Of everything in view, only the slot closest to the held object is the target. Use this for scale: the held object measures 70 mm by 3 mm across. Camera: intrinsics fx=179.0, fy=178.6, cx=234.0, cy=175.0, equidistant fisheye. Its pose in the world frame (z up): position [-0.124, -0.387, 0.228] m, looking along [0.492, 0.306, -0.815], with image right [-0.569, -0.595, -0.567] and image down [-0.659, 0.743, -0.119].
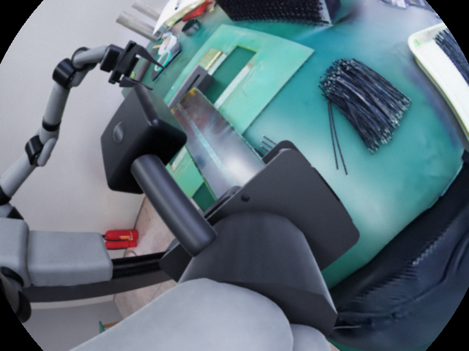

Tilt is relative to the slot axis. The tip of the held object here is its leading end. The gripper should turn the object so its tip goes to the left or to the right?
So the tip goes to the right.

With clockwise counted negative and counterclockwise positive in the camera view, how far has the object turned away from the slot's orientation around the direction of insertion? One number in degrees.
-10°

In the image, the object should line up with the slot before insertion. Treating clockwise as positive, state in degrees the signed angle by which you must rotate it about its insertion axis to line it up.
-10°

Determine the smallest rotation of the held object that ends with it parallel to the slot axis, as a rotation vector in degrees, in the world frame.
[2, 20, 4]

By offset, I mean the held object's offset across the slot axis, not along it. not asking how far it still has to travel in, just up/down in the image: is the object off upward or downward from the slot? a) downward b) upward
a

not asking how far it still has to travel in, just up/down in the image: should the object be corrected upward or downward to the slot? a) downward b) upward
b

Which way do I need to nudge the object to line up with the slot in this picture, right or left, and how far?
Right, 12.9 mm

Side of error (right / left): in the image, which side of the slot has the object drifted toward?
Left

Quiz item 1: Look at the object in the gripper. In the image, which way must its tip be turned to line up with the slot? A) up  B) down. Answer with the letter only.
B

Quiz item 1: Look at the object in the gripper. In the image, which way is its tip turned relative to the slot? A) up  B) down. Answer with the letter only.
A
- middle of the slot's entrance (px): (187, 90)
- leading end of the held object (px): (181, 100)
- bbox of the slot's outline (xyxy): [175, 74, 200, 107]
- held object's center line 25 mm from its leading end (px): (185, 106)
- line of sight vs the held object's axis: 31°
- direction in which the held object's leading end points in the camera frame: [-0.50, -0.71, 0.49]

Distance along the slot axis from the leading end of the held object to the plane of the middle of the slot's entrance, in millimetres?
Can't tell exactly from nearly end-on: about 0 to 11 mm. A look from the side would settle it.
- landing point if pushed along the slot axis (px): (181, 100)
